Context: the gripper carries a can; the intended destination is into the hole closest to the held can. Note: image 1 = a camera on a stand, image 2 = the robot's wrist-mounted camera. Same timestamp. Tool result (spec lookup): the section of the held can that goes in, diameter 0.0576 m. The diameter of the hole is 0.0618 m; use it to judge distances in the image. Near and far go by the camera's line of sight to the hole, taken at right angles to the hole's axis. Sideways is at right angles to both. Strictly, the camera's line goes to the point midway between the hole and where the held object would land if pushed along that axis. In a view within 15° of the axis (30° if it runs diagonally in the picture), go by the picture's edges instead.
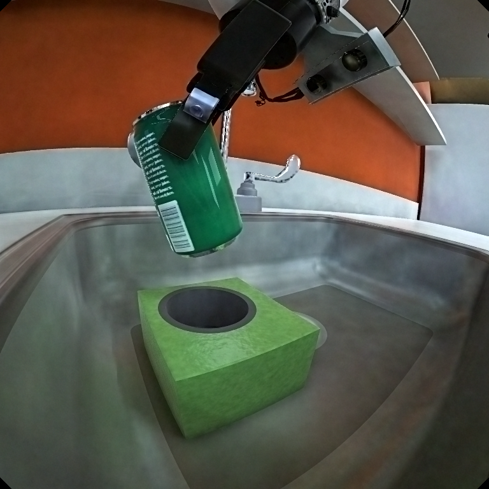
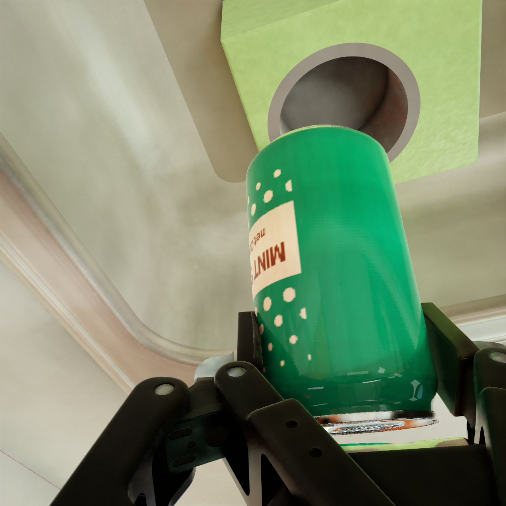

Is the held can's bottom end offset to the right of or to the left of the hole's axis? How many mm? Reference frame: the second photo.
Left, 17 mm

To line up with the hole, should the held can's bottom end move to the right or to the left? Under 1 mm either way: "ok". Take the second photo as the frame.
Right

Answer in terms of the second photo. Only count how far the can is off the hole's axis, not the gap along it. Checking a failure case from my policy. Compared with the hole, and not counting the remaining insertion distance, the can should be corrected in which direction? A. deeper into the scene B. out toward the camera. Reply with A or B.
A

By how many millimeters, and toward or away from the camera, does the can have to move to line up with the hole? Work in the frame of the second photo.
10 mm away from the camera.

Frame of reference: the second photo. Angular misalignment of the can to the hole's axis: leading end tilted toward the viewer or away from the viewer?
Toward
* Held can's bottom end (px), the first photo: (209, 243)
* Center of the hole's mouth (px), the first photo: (207, 305)
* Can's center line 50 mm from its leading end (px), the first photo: (188, 181)
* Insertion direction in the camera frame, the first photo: [-0.07, 0.97, 0.22]
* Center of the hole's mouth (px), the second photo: (343, 121)
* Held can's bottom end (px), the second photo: (314, 163)
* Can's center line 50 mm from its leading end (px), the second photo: (330, 275)
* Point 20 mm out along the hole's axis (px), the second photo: (350, 142)
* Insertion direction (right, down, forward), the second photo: [-0.03, -0.68, 0.73]
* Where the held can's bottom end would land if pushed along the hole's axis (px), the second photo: (302, 115)
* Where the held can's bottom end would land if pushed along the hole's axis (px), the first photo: (208, 294)

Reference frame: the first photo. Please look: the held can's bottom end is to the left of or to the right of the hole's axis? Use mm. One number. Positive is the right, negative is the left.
+1

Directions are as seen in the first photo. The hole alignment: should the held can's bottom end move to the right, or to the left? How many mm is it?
Left, 1 mm

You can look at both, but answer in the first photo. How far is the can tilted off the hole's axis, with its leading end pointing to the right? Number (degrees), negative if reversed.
+21

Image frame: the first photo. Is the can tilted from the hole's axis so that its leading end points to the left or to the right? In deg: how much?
Right, 21°
